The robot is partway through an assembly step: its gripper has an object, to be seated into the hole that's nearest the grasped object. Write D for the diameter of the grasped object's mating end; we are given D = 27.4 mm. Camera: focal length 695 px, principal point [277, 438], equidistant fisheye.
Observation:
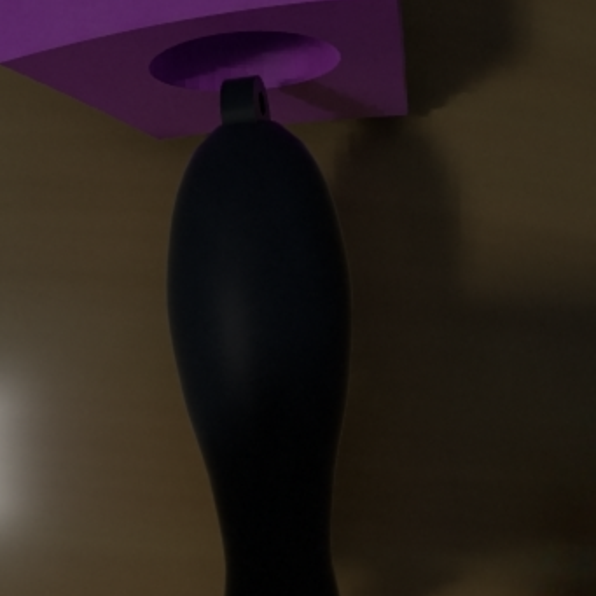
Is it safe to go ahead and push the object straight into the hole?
Yes. It's lined up and straight, so slide it straight in.

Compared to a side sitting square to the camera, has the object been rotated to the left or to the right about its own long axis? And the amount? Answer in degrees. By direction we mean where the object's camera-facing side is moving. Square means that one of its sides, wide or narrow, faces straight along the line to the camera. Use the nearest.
13° left
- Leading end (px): [244, 78]
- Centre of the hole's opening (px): [244, 64]
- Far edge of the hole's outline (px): [246, 90]
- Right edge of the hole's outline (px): [340, 60]
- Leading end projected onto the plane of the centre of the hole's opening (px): [243, 63]
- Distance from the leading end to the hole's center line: 0.4 mm
